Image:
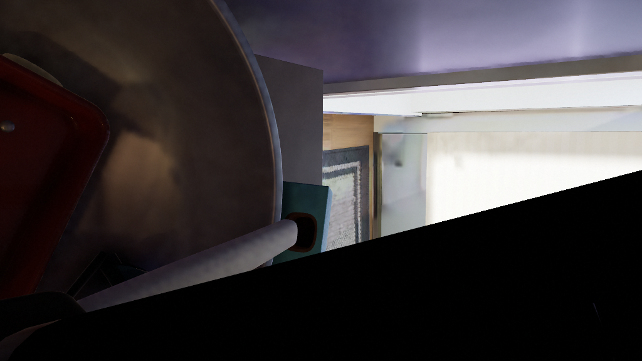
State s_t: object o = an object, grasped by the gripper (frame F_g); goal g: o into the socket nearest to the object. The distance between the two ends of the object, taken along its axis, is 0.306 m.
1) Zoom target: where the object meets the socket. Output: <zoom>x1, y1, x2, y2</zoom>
<zoom>240, 170, 340, 270</zoom>
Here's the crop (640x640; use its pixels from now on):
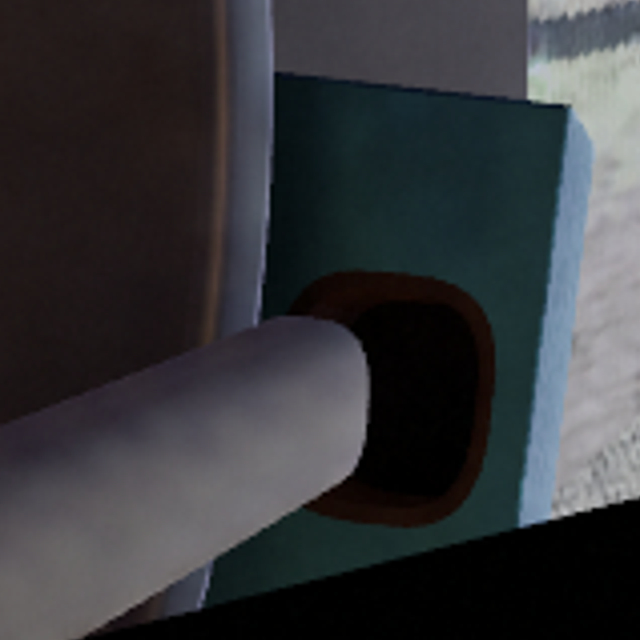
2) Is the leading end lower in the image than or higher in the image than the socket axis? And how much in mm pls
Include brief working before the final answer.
Leading end at (311, 397), socket at (381, 397)
Gap along the axis ≈ 30.5 mm
Pushed straight in, it lands at (381, 398)
Its miss has a component of 1.2 px toward the bottom of the picture
Scale that way ≈ 12.79 px/mm
Offset = 1.2 / 12.79 = 0.1 mm
Final answer: 0.1 mm lower
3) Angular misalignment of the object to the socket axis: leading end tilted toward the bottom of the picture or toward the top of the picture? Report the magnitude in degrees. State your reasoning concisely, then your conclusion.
Leading end at (311, 397)
30 mm back along its center line: (84, 501)
If it were straight, that would be at (212, 395)
The difference has a component of 106.8 px toward the bottom of the picture
At about 18.68 px/mm, that's 106.8 / 18.68 = 5.7 mm
Its rear end leans asin(5.7 / 30) = 11° that way, so its leading end points toward the top of the picture
Final answer: 11° up
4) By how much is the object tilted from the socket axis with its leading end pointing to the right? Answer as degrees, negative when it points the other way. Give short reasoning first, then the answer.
Leading end at (311, 397)
30 mm back along its center line: (84, 501)
If it were straight, that would be at (212, 395)
The difference has a component of 132.8 px to the left
At about 18.22 px/mm, that's 132.8 / 18.22 = 7.3 mm
Its rear end leans asin(7.3 / 30) = 14° that way, so its leading end points to the right
Final answer: 14
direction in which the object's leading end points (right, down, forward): [0.33, -0.06, 0.94]
